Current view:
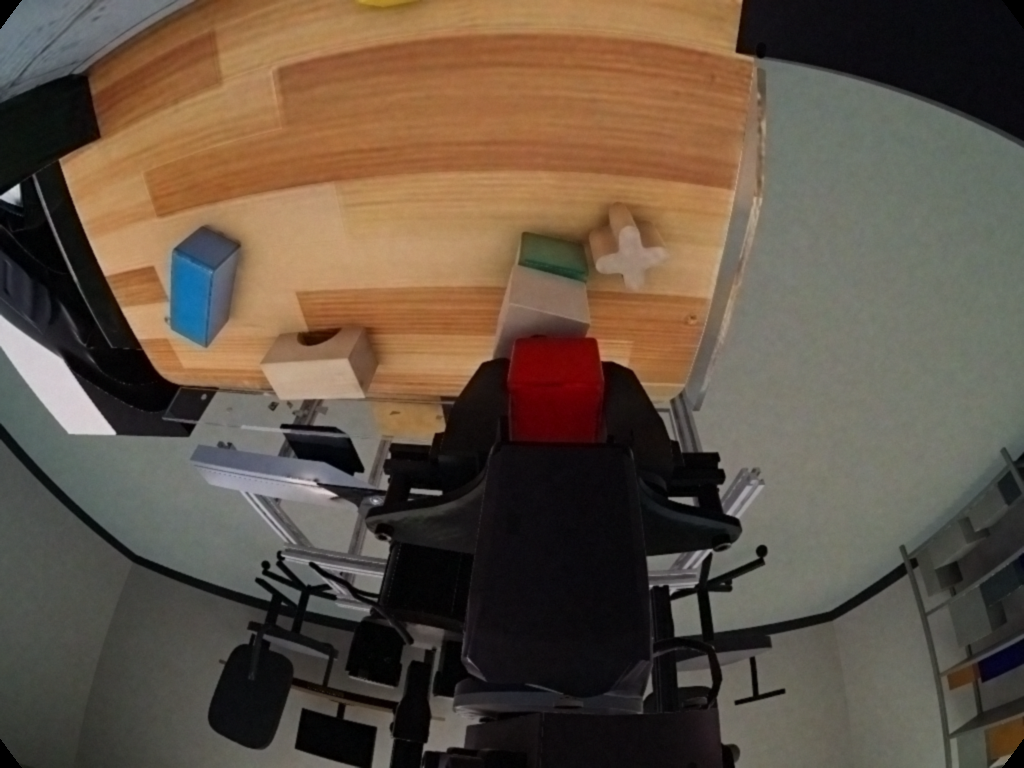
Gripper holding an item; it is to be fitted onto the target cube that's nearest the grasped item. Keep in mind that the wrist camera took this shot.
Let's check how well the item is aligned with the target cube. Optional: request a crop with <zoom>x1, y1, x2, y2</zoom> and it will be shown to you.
<zoom>420, 240, 670, 490</zoom>
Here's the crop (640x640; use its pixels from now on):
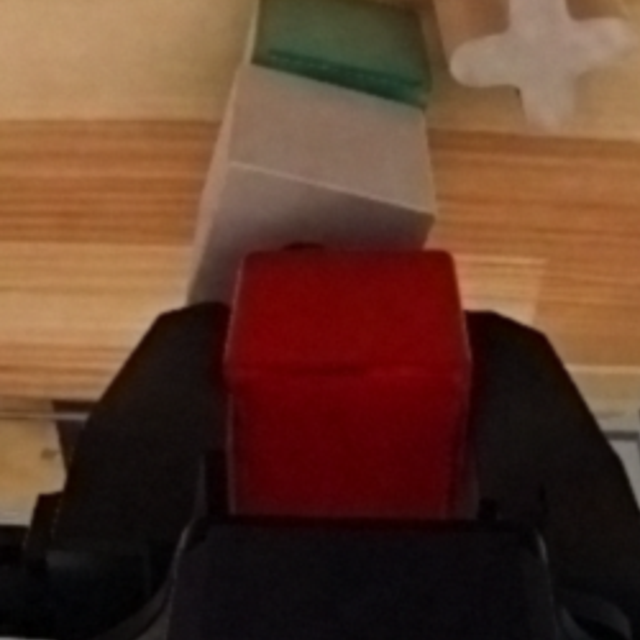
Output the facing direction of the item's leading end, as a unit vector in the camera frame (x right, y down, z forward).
[0.08, -0.57, 0.81]
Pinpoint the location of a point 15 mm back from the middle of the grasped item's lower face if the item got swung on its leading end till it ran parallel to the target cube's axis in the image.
(349, 412)
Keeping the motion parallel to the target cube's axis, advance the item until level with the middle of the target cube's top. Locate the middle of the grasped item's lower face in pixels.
(346, 312)
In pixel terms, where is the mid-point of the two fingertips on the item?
(347, 364)
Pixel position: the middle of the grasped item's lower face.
(347, 337)
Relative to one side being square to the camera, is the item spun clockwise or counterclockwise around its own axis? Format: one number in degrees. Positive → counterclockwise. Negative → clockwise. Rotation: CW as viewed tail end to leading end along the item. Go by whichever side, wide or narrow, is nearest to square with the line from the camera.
-1
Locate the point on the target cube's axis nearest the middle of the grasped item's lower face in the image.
(305, 293)
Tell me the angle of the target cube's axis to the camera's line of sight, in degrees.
39
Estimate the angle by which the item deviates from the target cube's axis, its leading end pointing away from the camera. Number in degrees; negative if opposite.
9
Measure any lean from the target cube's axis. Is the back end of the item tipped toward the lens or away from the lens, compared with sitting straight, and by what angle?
Toward the lens, 9°
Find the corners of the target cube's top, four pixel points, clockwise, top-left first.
(226, 161), (441, 214), (373, 362), (181, 319)
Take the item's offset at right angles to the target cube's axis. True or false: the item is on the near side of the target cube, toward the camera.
False
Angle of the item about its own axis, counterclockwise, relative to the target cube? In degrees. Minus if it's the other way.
17
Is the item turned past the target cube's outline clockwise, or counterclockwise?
counterclockwise
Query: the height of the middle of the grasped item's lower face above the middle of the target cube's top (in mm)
5
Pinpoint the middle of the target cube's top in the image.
(305, 268)
